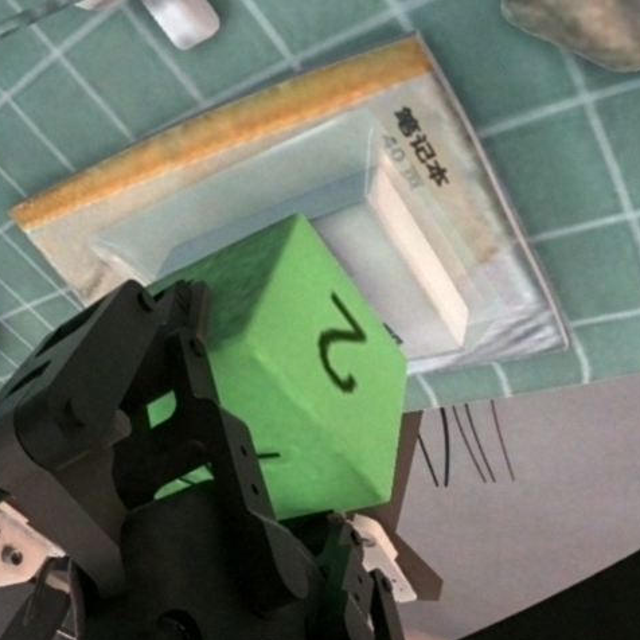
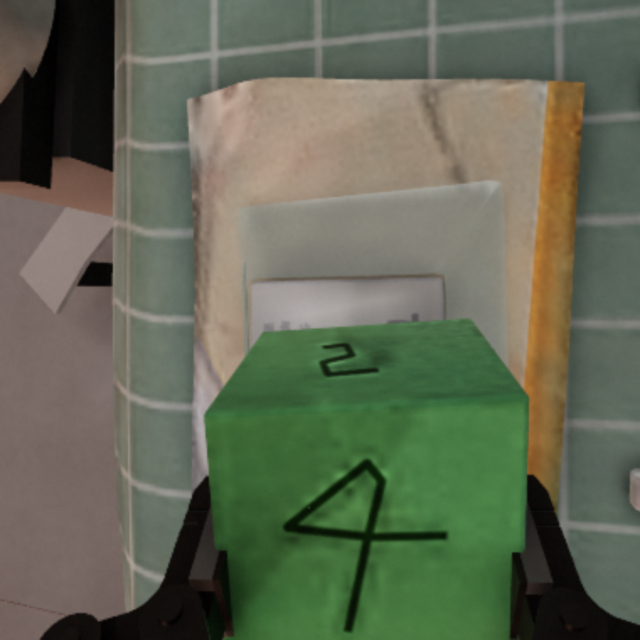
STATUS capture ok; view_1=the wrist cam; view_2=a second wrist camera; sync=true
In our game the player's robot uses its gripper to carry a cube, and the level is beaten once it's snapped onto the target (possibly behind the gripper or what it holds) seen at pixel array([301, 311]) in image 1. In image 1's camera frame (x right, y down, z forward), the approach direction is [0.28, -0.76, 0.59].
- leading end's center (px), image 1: (271, 323)
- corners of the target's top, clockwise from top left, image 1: (138, 276), (369, 186), (482, 350), (258, 391)
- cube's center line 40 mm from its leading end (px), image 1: (241, 401)
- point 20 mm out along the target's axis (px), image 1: (286, 352)
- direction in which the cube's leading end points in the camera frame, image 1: [0.20, -0.61, 0.77]
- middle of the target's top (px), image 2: (345, 419)
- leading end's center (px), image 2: (367, 429)
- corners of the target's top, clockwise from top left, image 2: (238, 269), (453, 261), (463, 583), (245, 564)
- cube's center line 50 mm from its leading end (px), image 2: (367, 522)
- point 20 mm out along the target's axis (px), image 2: (333, 433)
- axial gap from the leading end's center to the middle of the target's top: 15 mm
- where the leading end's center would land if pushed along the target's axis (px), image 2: (374, 418)
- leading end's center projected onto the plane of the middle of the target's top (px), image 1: (284, 293)

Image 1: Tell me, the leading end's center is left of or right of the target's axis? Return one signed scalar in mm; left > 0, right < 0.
9

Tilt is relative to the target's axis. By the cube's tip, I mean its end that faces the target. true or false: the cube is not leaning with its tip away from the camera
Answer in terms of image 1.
false

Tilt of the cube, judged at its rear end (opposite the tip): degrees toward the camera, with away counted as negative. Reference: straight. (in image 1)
14.4°

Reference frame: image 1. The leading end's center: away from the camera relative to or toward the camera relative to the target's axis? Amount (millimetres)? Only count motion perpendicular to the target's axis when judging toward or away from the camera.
toward, 6 mm

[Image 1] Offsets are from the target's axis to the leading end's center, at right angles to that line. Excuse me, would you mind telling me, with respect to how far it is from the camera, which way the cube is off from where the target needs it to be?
Too near the camera

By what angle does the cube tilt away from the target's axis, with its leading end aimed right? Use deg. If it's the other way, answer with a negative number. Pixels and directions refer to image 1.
-0.8

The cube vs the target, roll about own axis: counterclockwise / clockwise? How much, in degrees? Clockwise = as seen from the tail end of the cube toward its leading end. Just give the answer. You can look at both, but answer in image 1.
clockwise, 1.0 degrees
